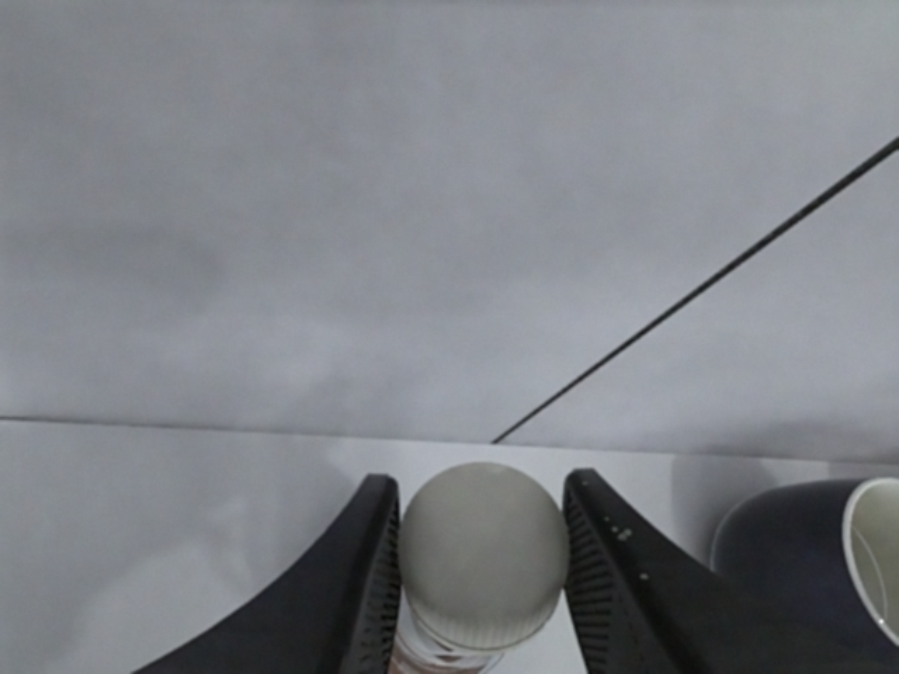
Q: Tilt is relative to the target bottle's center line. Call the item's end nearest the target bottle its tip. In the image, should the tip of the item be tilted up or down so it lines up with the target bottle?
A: up
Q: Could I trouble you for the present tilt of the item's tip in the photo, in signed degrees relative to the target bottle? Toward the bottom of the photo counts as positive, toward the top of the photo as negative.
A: +20°
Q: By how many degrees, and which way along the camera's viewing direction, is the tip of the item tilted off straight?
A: 15° away from the camera
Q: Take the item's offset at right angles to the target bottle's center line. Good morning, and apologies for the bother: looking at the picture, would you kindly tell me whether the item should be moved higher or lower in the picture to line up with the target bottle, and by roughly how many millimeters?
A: Lower, by 5 mm
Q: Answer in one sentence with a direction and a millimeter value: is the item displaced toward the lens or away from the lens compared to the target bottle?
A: It is displaced 1 mm away from the lens.
